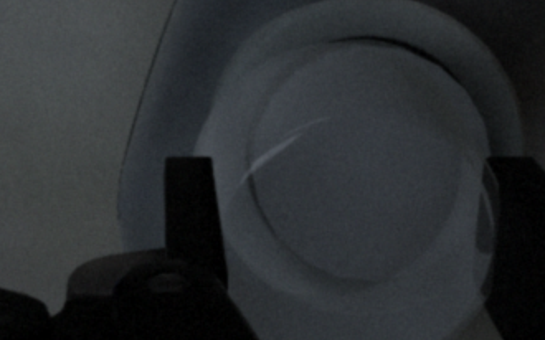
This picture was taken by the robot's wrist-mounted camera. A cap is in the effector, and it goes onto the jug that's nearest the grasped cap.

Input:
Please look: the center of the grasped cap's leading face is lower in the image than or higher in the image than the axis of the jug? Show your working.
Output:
Leading end at (328, 176), jug at (370, 164)
Gap along the axis ≈ 7.9 mm
Pushed straight on, it lands at (326, 170)
Its miss has a component of 6.8 px down in the image
Scale that way ≈ 5.88 px/mm
Offset = 6.8 / 5.88 = 1.2 mm
Final answer: Lower

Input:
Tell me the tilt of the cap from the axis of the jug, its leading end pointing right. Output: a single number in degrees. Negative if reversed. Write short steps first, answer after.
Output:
Leading end at (328, 176)
20 mm back along its center line: (348, 232)
If it were straight, that would be at (335, 195)
The difference has a component of 14.5 px right
At about 6.92 px/mm, that's 14.5 / 6.92 = 2.1 mm
Its rear end leans asin(2.1 / 20) = 6° that way, so its leading end points left
Final answer: -6

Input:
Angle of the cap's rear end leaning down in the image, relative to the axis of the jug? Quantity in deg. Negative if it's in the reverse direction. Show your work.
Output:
Leading end at (328, 176)
20 mm back along its center line: (348, 232)
If it were straight, that would be at (335, 195)
The difference has a component of 37.8 px down in the image
At about 6.79 px/mm, that's 37.8 / 6.79 = 5.6 mm
Its rear end leans asin(5.6 / 20) = 16° that way, so its leading end points up in the image
Final answer: 16
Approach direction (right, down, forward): [0.09, -0.07, 0.99]
